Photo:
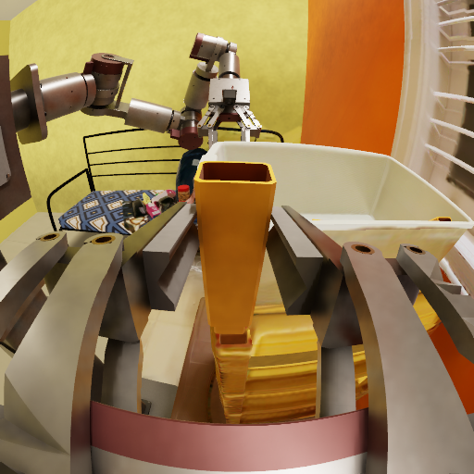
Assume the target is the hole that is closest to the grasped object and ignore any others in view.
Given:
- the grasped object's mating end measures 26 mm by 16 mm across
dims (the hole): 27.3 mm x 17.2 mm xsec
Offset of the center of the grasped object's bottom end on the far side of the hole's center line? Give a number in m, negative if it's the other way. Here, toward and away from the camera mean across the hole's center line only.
-0.0066

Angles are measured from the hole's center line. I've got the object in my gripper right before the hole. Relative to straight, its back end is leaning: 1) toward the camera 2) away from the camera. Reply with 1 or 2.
1

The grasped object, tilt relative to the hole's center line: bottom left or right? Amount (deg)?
1 degree left

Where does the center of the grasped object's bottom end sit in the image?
(229, 325)

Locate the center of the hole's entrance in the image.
(233, 337)

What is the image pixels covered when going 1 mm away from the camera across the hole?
0.8

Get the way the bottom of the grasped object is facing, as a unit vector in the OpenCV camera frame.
[-0.04, 0.75, 0.66]

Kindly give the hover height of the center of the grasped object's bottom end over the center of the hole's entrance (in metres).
0.0301

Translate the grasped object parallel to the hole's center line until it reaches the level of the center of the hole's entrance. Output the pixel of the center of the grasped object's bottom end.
(229, 342)

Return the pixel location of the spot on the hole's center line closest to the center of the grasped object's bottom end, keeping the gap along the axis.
(233, 319)
